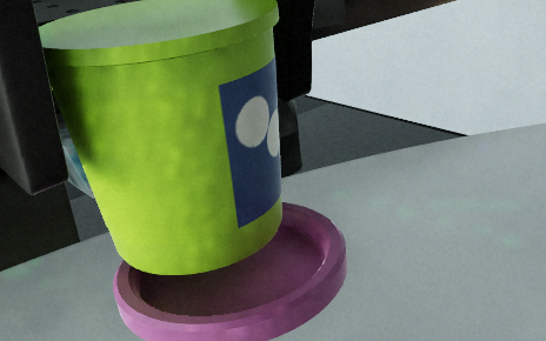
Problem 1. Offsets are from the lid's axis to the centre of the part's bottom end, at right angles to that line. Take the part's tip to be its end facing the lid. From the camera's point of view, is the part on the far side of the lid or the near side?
The far side

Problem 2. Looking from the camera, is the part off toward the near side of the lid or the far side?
Far side

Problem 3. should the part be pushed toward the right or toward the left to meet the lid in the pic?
toward the right
